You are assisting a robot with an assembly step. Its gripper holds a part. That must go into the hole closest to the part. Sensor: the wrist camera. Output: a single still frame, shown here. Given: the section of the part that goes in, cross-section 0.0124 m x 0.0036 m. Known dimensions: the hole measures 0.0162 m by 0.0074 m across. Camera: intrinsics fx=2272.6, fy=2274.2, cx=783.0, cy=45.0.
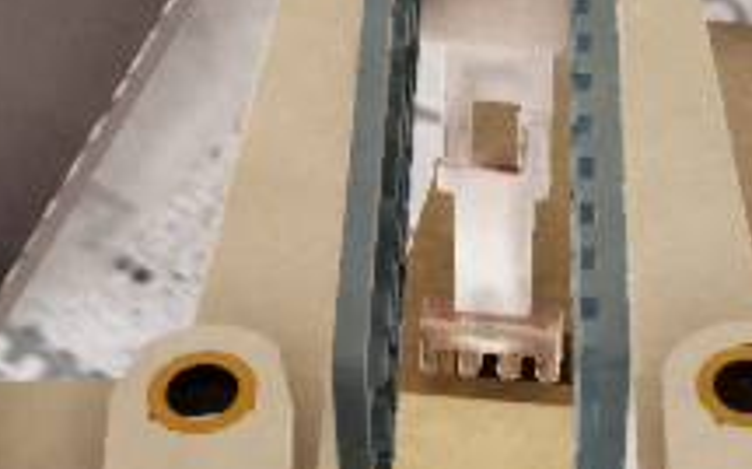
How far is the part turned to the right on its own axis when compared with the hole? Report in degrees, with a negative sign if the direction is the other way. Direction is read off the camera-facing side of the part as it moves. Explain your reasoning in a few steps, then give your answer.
Across its leading end, its midline runs from (423, 361) to (558, 373)
Matched to the hole, that would run from (423, 361) to (558, 373)
So it's rolled about 0°
Answer: 0
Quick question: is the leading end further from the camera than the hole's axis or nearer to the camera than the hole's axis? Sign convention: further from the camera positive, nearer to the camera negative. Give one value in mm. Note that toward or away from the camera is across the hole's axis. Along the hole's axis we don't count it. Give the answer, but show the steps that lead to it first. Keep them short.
Leading end at (490, 367), hole at (535, 356)
Gap along the axis ≈ 0.6 mm
Pushed straight in, it lands at (490, 372)
Its miss has a component of 16.1 px nearer to the camera
Scale that way ≈ 6.85 px/mm
Offset = 16.1 / 6.85 = 2.4 mm
Answer: -2.4
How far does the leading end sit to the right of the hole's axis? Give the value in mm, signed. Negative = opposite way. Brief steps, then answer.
Leading end at (490, 367), hole at (535, 356)
Gap along the axis ≈ 0.6 mm
Pushed straight in, it lands at (490, 372)
Its miss has a component of 44.2 px to the left
Scale that way ≈ 10.92 px/mm
Offset = 44.2 / 10.92 = 4.0 mm
Answer: -4.0
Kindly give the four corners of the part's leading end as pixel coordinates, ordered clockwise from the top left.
(426, 349), (560, 361), (556, 384), (420, 373)
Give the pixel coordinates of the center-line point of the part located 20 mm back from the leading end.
(494, 186)
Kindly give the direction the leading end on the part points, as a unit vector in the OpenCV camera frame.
[-0.08, 0.86, 0.51]
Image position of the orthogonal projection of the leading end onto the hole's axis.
(535, 351)
